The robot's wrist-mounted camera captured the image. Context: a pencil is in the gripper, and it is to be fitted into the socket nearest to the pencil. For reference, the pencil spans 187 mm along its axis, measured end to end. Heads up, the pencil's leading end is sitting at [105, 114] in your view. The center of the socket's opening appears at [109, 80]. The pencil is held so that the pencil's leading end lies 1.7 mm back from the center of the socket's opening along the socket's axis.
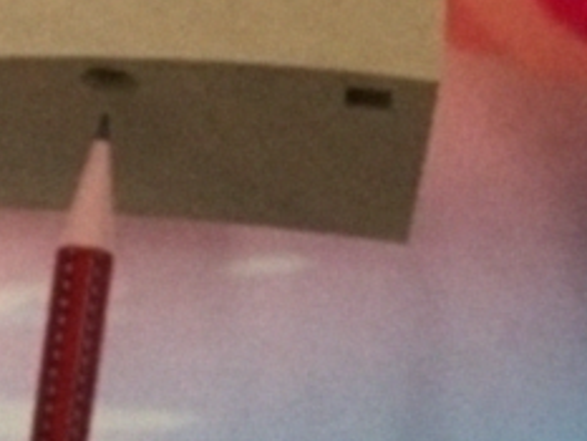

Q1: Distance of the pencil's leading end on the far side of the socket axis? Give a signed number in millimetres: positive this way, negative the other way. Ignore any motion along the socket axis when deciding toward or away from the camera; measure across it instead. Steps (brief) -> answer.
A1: Leading end at [105, 114], socket at [109, 80]
Gap along the axis ≈ 1.7 mm
Pushed straight in, it lands at [107, 102]
Its miss has a component of 21.6 px farther from the camera
Scale that way ≈ 2.97 px/mm
Offset = 21.6 / 2.97 = 7.3 mm
Answer: +7.3
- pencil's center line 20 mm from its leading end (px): [84, 260]
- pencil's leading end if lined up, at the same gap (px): [107, 93]
